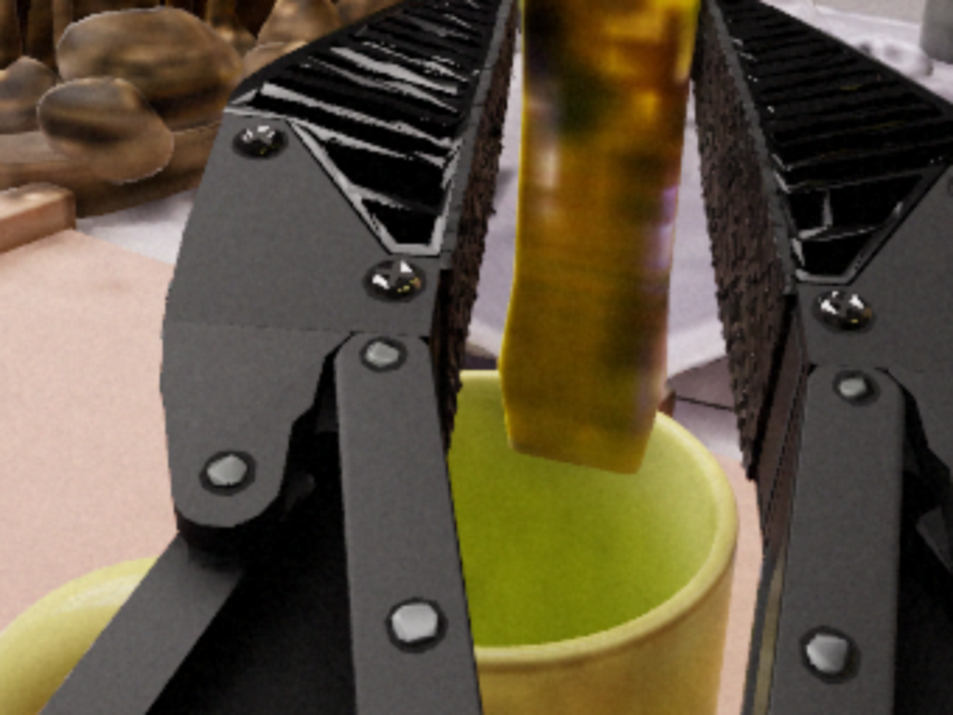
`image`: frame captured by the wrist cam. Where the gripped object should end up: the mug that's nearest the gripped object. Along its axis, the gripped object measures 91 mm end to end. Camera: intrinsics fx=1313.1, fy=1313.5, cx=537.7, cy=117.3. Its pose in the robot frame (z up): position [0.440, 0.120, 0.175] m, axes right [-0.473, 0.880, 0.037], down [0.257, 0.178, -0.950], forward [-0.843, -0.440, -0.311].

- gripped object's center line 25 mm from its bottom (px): (584, 333)
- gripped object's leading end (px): (576, 450)

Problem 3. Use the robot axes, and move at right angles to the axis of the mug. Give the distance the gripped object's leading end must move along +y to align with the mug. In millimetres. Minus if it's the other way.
-8.4
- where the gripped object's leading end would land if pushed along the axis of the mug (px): (575, 464)

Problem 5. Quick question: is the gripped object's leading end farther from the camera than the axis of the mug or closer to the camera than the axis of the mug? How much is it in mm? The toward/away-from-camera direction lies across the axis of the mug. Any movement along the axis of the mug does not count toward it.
7.5 mm farther

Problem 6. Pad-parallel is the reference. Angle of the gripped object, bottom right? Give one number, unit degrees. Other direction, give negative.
1

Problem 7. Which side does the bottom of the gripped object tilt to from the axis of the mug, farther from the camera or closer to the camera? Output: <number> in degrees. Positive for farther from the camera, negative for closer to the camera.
12

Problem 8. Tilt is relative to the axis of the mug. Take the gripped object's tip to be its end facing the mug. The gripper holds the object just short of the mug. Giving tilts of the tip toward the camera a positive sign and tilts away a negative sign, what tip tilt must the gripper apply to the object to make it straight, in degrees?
+12°

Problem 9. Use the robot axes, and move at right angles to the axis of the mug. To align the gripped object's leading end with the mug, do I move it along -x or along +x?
+x
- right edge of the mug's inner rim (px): (719, 497)
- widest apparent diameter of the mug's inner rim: 458 px
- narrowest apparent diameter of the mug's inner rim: 267 px
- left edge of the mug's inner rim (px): (268, 477)

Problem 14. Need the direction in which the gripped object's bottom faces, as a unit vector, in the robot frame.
[-0.19, -0.10, -0.98]

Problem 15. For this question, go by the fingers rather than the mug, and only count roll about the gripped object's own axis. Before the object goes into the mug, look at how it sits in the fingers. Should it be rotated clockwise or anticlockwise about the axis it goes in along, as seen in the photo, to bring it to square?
It should be rotated anticlockwise.

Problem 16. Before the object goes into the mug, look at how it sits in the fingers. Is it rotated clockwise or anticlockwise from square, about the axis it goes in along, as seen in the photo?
It's rotated clockwise from square.
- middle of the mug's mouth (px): (493, 487)
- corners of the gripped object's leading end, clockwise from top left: (517, 419), (647, 444), (638, 482), (504, 455)
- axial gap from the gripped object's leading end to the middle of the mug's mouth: 2.8 mm

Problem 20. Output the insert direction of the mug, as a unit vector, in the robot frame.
[0.00, 0.00, -1.00]

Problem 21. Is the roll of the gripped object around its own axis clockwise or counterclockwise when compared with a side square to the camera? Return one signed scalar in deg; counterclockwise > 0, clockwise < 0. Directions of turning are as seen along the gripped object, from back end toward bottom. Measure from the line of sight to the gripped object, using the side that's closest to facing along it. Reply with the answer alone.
-9
